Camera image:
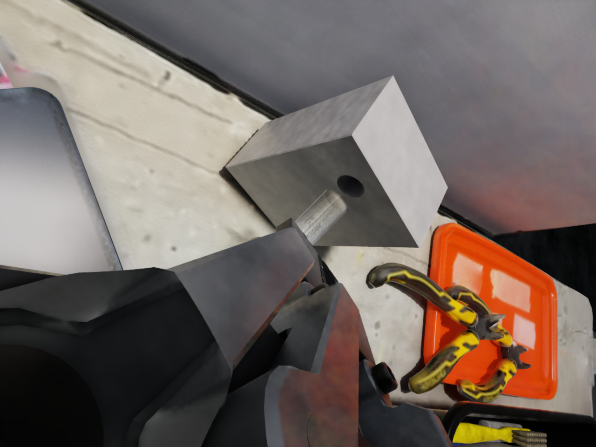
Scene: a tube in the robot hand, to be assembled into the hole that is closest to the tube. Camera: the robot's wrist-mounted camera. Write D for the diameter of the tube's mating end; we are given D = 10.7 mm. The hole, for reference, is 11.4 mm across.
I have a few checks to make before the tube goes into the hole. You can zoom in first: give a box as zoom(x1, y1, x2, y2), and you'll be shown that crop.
zoom(280, 150, 400, 270)
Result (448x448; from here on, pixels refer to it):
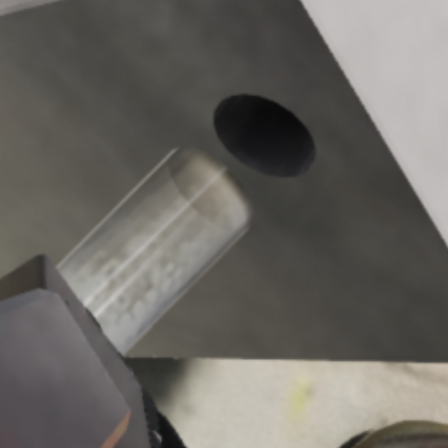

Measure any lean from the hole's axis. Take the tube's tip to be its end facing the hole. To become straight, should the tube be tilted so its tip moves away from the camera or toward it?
It should be tilted so its tip moves away from the camera.

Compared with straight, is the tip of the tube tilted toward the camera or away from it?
The tip is tilted 6° toward the camera.

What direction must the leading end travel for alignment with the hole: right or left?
Right

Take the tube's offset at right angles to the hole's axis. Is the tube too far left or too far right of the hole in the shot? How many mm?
Left, 1.6 mm

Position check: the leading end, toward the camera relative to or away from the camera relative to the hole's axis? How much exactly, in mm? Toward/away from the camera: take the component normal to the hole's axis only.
Toward, 0.5 mm
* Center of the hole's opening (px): [263, 136]
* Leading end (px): [210, 189]
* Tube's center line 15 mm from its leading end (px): [112, 288]
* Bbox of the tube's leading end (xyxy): [168, 146, 253, 231]
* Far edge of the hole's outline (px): [245, 165]
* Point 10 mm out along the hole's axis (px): [220, 204]
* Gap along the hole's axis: 9.4 mm
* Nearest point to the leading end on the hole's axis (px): [223, 200]
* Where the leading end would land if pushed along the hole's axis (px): [251, 125]
